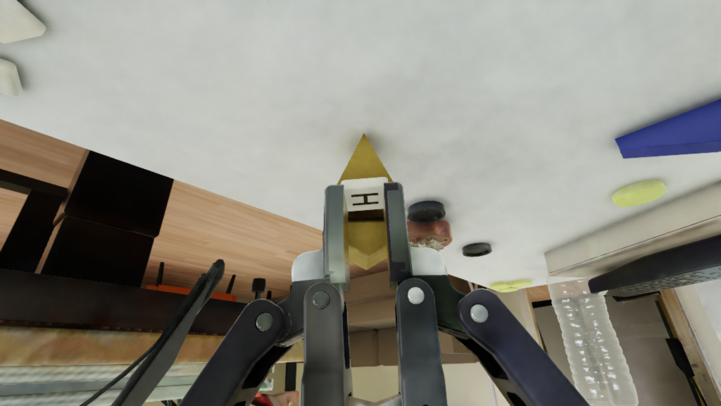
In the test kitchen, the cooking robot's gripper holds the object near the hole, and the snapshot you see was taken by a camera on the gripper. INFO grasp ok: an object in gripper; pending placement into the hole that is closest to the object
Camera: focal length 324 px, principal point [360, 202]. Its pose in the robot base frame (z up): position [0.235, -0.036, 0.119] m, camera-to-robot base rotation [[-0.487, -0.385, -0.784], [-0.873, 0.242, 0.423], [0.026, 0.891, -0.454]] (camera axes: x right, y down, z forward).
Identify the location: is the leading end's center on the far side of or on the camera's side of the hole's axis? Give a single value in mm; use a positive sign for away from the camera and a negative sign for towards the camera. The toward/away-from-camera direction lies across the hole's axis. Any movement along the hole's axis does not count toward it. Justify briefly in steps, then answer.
Leading end at [366, 206], hole at [367, 214]
Gap along the axis ≈ 16.1 mm
Pushed straight in, it lands at [365, 220]
Its miss has a component of 6.6 px towards the camera
Scale that way ≈ 1.86 px/mm
Offset = 6.6 / 1.86 = 3.5 mm
Answer: -3.5

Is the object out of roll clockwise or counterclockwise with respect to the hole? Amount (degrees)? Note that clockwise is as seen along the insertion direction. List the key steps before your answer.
Across its leading end, its midline runs from [345, 207] to [387, 204]
Matched to the hole, that would run from [345, 207] to [387, 205]
So it's rolled about 2° counterclockwise
Answer: 2 degrees counterclockwise

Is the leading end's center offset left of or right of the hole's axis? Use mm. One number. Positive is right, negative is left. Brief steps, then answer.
Leading end at [366, 206], hole at [367, 214]
Gap along the axis ≈ 16.1 mm
Pushed straight in, it lands at [365, 220]
Its miss has a component of 1.2 px left
Scale that way ≈ 2.04 px/mm
Offset = 1.2 / 2.04 = 0.6 mm
Answer: -0.6

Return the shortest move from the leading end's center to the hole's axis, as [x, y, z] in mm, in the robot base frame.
[-0.5, -0.9, -3.5]

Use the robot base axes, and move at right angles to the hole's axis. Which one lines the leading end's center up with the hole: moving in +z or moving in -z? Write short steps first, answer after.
Move right ≈ 0.6 mm, along [-0.50, -0.86, 0.12]
Move away from the camera ≈ 3.6 mm, along [-0.06, -0.10, -0.99]
z: 0.6 × 0.12 + 3.6 × -0.99 = -3.5 mm
Answer: -z

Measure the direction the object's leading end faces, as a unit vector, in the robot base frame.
[-0.90, 0.43, 0.06]

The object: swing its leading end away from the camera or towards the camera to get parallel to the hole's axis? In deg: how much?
3 degrees away

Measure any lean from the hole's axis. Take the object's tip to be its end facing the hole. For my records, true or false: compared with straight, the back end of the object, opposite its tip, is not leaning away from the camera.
False

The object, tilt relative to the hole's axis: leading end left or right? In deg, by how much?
5 degrees right

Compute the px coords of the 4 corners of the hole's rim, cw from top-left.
[345, 208], [387, 207], [388, 220], [345, 221]

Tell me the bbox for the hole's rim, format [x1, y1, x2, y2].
[345, 207, 388, 221]

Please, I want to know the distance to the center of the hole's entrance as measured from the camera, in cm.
16.0 cm

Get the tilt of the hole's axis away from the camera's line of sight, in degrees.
25

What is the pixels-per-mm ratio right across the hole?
2.0

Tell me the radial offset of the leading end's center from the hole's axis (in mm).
3.6
